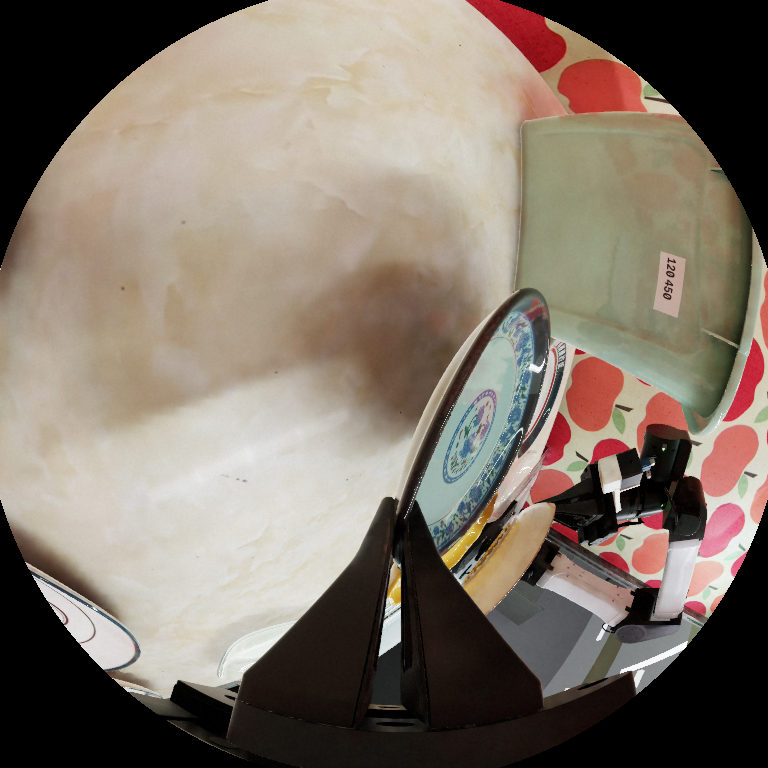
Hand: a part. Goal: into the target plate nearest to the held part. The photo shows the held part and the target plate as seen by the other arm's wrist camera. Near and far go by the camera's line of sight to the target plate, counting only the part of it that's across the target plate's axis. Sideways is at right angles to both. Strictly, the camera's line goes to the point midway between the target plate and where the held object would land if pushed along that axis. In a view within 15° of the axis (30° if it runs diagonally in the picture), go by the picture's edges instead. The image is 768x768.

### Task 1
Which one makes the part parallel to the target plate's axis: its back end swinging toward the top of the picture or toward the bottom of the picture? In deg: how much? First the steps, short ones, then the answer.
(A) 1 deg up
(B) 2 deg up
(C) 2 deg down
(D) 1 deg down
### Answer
Leading end at (488, 551)
30 mm back along its center line: (508, 565)
If it were straight, that would be at (507, 565)
The difference has a component of 0.9 px toward the top of the picture
At about 0.87 px/mm, that's 0.9 / 0.87 = 1.0 mm
Its back end leans asin(1.0 / 30) = 2° that way, so its leading end points toward the bottom of the picture
Answer: C
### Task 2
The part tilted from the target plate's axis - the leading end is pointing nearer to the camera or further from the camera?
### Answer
Nearer
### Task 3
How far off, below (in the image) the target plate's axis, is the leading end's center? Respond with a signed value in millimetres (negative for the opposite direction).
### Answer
-28.1
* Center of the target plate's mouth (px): (449, 551)
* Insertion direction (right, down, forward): [-0.63, -0.35, 0.69]
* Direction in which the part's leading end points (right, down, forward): [-0.71, -0.42, 0.57]
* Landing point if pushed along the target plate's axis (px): (463, 533)
